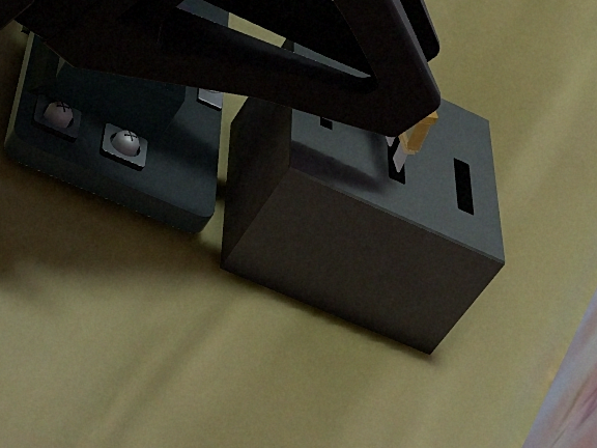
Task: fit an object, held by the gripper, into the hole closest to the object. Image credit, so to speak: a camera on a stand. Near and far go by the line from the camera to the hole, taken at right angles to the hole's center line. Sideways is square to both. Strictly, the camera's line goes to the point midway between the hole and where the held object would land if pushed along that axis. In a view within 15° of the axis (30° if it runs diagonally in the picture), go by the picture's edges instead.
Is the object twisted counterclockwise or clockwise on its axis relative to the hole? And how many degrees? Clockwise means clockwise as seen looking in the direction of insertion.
Counterclockwise, 11.3 degrees
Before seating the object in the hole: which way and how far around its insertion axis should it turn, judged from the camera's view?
clockwise 11.3°
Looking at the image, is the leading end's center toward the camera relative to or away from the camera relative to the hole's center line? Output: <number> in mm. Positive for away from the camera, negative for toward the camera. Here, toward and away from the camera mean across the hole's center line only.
-2.9
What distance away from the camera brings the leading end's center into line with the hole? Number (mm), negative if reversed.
2.9
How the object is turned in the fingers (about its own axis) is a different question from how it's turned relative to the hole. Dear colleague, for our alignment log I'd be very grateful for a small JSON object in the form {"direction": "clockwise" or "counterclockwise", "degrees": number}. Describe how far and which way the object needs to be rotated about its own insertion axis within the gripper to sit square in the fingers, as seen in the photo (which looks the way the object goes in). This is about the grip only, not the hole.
{"direction": "clockwise", "degrees": 12.6}
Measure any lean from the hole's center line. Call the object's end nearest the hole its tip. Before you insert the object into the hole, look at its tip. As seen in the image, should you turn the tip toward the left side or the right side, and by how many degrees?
The left side, 10.0 degrees
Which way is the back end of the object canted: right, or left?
It's canted left.
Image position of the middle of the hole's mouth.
x=395, y=155
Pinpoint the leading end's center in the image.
x=391, y=152
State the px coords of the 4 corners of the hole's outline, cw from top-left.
x=386, y=126, x=402, y=134, x=405, y=184, x=388, y=177
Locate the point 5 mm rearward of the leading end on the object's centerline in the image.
x=399, y=135
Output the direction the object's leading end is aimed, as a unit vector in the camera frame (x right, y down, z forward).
[-0.34, 0.73, 0.59]
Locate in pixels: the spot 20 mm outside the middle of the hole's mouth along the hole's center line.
x=442, y=92
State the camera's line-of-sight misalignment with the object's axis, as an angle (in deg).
56.0 degrees
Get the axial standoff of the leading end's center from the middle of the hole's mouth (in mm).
1.7 mm
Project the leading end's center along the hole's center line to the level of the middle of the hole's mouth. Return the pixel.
x=388, y=157
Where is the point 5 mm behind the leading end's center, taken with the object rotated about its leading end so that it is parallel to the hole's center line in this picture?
x=403, y=137
